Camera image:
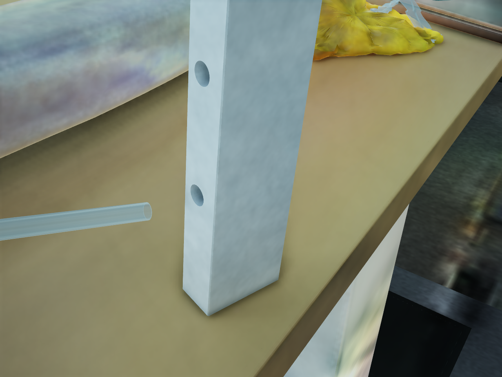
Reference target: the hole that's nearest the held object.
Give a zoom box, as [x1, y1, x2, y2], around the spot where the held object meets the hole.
[80, 140, 250, 310]
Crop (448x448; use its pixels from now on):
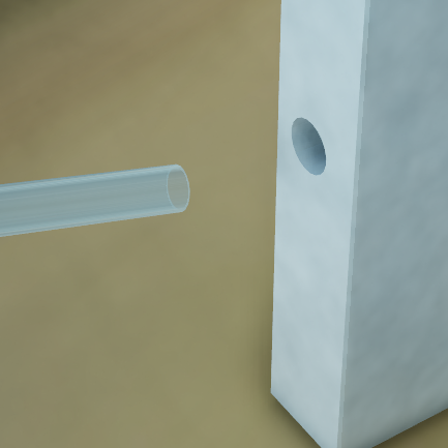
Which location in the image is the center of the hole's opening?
(308, 146)
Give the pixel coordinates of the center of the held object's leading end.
(177, 188)
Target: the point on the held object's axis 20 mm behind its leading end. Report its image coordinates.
(29, 206)
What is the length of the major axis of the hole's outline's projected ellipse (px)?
61 px
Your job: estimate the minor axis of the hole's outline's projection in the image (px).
29 px
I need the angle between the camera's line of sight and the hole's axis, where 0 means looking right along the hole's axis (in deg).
62 deg
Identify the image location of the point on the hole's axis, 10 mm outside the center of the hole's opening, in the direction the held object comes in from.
(244, 170)
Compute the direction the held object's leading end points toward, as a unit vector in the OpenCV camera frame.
[0.78, -0.09, 0.62]
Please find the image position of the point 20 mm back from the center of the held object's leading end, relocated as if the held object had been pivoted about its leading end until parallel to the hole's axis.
(32, 242)
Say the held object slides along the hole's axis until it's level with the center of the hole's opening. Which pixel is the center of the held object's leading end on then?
(300, 142)
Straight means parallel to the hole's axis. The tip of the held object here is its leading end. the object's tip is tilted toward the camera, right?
no
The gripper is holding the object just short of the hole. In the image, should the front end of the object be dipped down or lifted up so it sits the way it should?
up
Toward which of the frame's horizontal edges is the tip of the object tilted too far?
Toward the bottom edge
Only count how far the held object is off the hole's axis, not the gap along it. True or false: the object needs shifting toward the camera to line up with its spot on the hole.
True
